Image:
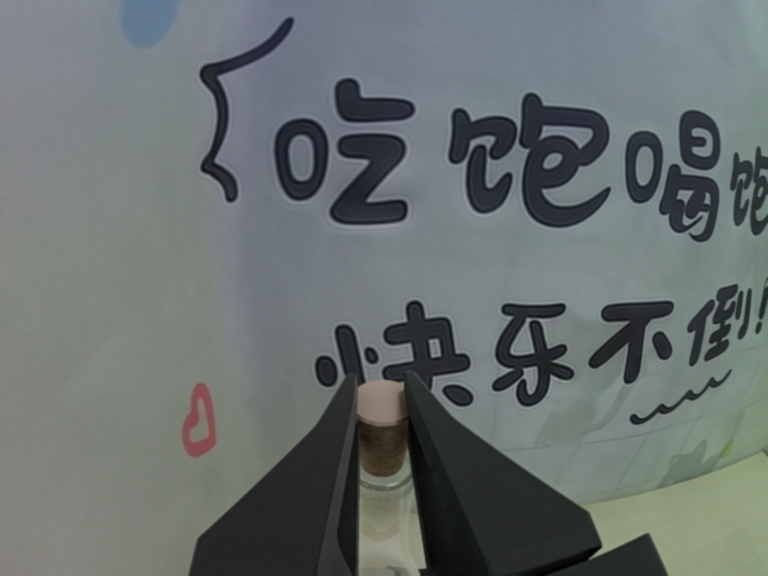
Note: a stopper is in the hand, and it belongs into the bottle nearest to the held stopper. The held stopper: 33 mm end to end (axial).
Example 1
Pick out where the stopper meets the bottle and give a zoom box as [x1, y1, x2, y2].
[320, 370, 470, 520]
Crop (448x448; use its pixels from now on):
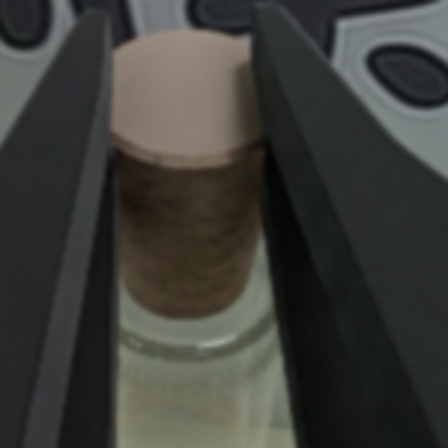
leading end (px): (185, 273)
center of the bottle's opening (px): (185, 274)
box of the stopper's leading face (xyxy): [120, 226, 250, 324]
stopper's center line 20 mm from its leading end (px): (187, 171)
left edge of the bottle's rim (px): (102, 270)
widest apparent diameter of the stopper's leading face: 130 px
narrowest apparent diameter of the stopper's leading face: 98 px
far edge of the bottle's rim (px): (187, 215)
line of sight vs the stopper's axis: 38 degrees
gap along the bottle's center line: 2.0 mm
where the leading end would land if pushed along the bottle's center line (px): (184, 283)
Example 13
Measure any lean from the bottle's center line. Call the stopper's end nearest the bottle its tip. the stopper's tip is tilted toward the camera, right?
no
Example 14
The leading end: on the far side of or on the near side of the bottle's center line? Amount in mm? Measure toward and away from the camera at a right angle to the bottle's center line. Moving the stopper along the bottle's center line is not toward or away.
1.6 mm to the near side
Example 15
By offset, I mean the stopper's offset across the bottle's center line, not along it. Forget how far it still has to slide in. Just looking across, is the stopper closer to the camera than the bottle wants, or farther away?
closer
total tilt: 2 degrees
